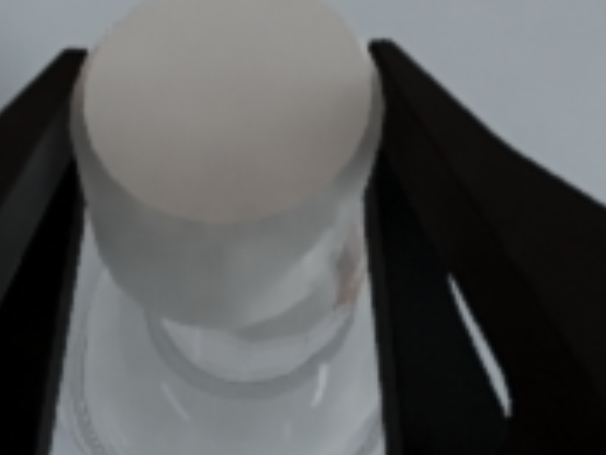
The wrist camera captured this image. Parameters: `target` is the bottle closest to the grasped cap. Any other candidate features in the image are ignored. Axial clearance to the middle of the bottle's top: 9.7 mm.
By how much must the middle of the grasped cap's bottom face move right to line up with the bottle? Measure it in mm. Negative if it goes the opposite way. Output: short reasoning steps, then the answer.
Lower end at (222, 202), bottle at (261, 246)
Gap along the axis ≈ 9.7 mm
Pushed straight on, it lands at (221, 224)
Its miss has a component of 43.8 px left
Scale that way ≈ 6.84 px/mm
Offset = 43.8 / 6.84 = 6.4 mm
Final answer: 6.4

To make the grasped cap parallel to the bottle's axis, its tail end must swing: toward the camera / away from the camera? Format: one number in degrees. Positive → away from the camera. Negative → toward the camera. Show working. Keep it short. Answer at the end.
If it were straight, the grasped cap would be seen about 21° from end-on
It's seen about 26° from end-on
Its tail end leans 26 - 21 = 5° away from the camera, so its lower end points toward the camera
Final answer: -5

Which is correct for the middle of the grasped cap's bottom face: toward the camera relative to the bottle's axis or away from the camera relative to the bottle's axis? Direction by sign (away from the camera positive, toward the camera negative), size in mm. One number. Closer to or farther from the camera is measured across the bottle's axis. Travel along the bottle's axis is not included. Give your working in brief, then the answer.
Lower end at (222, 202), bottle at (261, 246)
Gap along the axis ≈ 9.7 mm
Pushed straight on, it lands at (221, 224)
Its miss has a component of 16.8 px away from the camera
Scale that way ≈ 6.26 px/mm
Offset = 16.8 / 6.26 = 2.7 mm
Final answer: 2.7

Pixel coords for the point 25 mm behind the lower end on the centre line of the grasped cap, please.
(226, 109)

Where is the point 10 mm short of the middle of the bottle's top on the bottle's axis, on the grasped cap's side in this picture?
(266, 224)

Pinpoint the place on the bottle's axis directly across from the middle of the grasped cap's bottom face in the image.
(266, 225)
